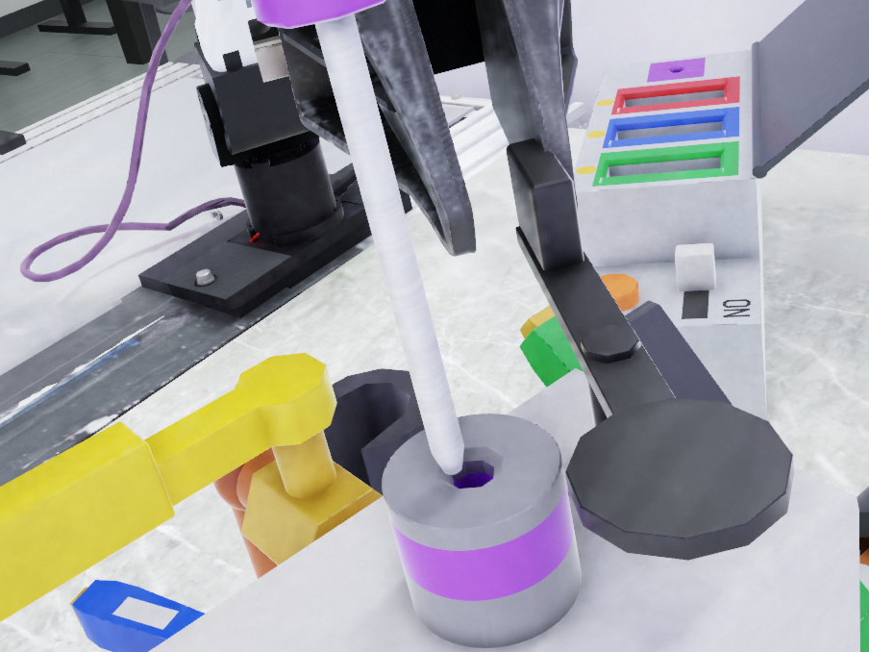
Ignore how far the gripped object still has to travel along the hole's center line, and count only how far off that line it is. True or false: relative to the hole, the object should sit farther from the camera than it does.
True
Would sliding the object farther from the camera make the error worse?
No
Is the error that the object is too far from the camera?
No
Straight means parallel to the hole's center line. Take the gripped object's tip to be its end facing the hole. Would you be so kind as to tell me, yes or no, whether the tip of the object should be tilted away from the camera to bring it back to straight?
Yes
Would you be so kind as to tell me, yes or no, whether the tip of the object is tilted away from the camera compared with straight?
No
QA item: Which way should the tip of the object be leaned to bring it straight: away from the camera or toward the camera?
The tip should be leaned 4° away from the camera.
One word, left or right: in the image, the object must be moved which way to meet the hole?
right
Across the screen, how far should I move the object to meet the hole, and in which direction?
2.6 mm to the right
